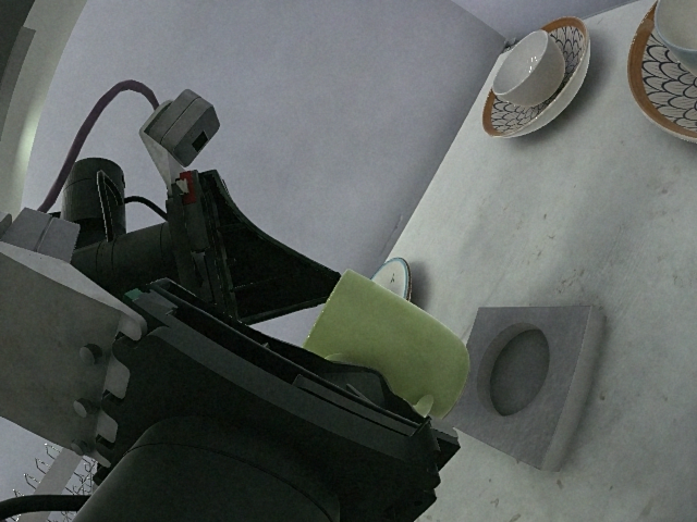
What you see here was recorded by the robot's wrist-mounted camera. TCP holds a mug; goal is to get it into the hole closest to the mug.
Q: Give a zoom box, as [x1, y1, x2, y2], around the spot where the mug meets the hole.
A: [260, 142, 640, 522]
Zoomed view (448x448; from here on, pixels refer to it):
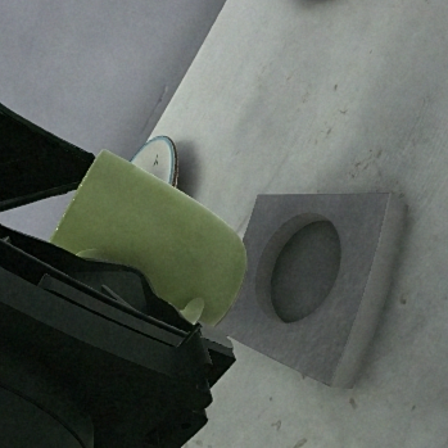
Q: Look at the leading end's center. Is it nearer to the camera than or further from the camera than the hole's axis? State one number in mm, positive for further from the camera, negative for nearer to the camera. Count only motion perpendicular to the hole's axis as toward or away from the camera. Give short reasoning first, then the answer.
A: Leading end at x=221, y=290, hole at x=294, y=266
Gap along the axis ≈ 42.1 mm
Pushed straight in, it lands at x=268, y=305
Its miss has a component of 9.6 px further from the camera
Scale that way ≈ 1.04 px/mm
Offset = 9.6 / 1.04 = 9.2 mm
=> 9.2
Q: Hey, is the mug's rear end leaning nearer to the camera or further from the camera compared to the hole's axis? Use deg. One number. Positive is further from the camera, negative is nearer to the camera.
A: 15
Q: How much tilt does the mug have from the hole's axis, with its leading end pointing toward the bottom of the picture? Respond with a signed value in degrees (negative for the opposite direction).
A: 5
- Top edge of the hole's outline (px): x=313, y=212
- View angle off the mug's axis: 68°
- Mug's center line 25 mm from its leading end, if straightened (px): x=188, y=278
